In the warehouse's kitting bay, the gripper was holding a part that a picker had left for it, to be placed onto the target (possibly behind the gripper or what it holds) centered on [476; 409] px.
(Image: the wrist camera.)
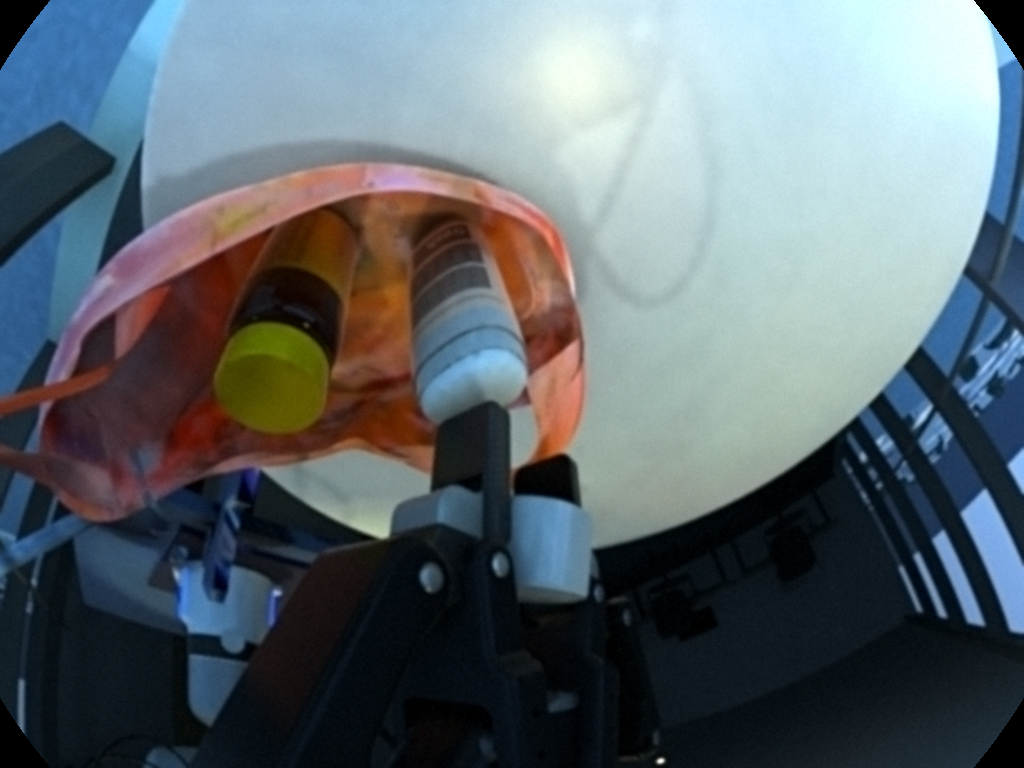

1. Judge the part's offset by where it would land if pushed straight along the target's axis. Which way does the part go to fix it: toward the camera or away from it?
Away from the camera, 1 mm.
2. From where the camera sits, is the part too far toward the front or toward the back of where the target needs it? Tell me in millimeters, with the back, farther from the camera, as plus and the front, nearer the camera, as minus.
-1 mm
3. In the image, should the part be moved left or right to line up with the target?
Left
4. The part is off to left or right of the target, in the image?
Right
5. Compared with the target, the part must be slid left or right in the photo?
Left
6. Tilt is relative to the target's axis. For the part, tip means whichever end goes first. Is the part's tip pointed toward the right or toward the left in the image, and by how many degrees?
Toward the right, 19°
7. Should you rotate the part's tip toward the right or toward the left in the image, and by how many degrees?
Toward the left, 19°
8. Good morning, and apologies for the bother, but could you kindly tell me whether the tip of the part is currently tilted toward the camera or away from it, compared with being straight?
Toward
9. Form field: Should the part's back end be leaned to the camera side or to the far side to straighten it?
The back end should be leaned 6° to the camera side.
